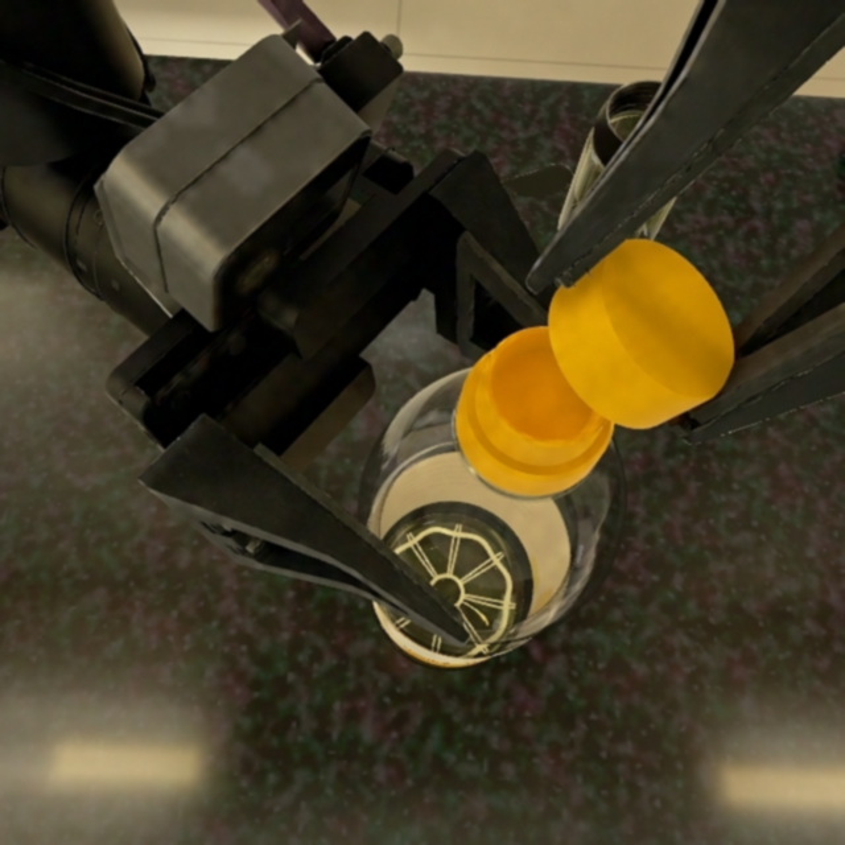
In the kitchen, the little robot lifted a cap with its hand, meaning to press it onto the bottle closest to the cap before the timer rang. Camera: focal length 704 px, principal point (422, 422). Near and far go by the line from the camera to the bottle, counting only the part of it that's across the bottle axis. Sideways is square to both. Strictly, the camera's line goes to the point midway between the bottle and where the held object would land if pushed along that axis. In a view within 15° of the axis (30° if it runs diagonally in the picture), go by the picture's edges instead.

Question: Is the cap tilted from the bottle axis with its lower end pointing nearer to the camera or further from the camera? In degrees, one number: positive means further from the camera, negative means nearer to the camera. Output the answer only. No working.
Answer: -15

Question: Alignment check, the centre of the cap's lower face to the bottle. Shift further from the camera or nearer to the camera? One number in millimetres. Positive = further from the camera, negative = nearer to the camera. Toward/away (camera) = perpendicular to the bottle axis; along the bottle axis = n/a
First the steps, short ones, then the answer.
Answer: Lower end at (616, 349), bottle at (549, 383)
Gap along the axis ≈ 12.3 mm
Pushed straight on, it lands at (597, 380)
Its miss has a component of 25.4 px further from the camera
Scale that way ≈ 4.76 px/mm
Offset = 25.4 / 4.76 = 5.3 mm
Final answer: -5.3

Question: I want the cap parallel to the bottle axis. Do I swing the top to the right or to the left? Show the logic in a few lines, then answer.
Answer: Lower end at (616, 349)
10 mm back along its center line: (659, 322)
If it were straight, that would be at (634, 320)
The difference has a component of 23.3 px to the right
At about 6.44 px/mm, that's 23.3 / 6.44 = 3.6 mm
Its top leans asin(3.6 / 10) = 21° that way, so its lower end points to the left
Final answer: left
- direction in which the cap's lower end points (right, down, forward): [-0.46, 0.35, 0.82]
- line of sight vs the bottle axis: 27°
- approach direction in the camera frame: [-0.03, 0.37, 0.93]
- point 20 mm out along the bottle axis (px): (574, 331)
